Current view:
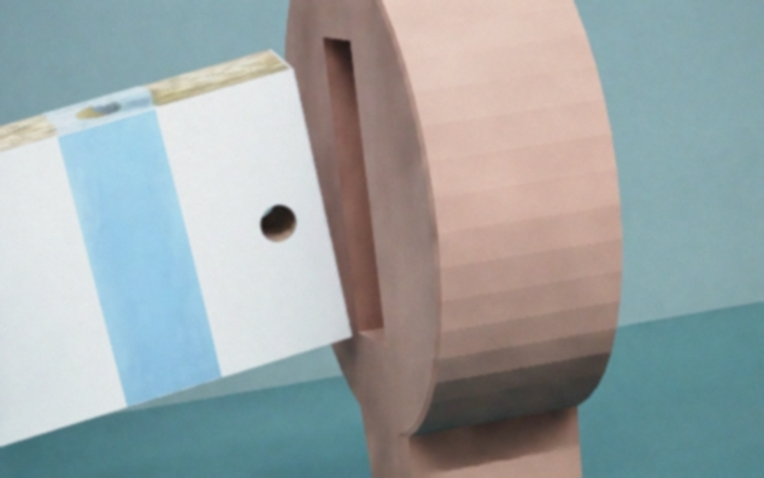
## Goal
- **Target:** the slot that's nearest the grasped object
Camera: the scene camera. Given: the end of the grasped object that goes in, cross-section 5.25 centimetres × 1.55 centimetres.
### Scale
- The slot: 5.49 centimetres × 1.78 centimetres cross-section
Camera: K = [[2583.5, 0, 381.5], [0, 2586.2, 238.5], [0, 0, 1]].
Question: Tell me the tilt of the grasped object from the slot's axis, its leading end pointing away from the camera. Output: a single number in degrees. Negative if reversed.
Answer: -3

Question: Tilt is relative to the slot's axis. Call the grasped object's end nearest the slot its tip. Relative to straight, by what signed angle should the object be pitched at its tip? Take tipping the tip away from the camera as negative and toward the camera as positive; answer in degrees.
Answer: -3°

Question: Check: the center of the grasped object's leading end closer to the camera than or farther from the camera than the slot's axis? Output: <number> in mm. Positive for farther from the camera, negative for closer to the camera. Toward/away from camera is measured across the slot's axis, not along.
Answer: 10.2

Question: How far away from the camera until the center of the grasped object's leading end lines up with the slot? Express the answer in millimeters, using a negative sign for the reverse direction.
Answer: -10.2

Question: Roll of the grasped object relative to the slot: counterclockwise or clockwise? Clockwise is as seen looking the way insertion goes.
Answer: Clockwise

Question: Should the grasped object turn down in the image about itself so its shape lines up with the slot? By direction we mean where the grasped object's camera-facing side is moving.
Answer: No
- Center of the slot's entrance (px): (354, 190)
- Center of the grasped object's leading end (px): (311, 193)
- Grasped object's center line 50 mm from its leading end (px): (49, 271)
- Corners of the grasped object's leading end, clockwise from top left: (270, 49), (293, 68), (352, 336), (329, 310)
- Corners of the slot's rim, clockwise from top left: (322, 36), (350, 40), (386, 346), (358, 332)
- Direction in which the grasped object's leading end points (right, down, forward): [0.93, -0.28, 0.22]
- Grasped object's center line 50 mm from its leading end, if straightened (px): (42, 235)
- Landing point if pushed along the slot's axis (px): (339, 189)
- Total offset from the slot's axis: 10.3 mm
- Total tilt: 8°
